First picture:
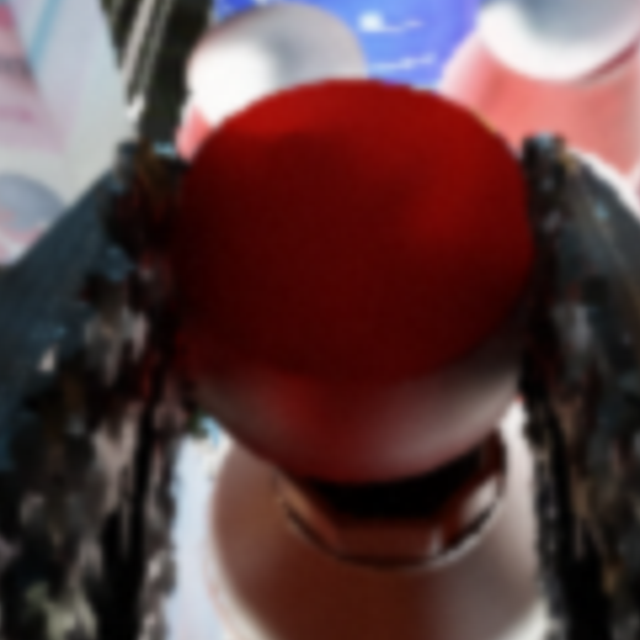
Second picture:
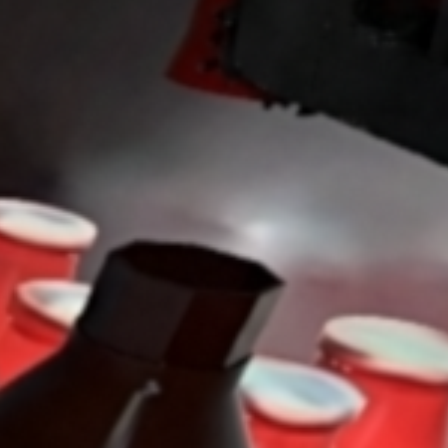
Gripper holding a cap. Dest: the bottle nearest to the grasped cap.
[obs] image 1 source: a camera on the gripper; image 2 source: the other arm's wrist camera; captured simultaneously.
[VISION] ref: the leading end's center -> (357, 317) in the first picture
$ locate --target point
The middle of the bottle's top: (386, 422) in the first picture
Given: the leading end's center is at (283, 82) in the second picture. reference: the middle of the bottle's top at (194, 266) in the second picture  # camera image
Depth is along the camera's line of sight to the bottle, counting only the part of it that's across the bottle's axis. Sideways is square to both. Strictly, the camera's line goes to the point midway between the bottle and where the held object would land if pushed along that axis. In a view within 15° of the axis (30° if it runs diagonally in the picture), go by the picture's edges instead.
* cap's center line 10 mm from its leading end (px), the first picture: (354, 255)
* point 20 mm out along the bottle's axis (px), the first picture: (383, 344)
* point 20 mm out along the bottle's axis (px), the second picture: (264, 125)
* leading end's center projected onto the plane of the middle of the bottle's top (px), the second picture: (190, 269)
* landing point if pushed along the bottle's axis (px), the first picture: (364, 424)

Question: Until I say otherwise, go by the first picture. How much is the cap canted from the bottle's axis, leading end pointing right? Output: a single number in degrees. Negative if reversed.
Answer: -1

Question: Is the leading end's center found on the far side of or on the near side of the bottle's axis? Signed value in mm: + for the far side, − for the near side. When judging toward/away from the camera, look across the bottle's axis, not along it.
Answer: -0.2

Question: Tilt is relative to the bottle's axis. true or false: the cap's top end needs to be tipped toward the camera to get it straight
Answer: true

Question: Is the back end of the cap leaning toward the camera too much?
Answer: No
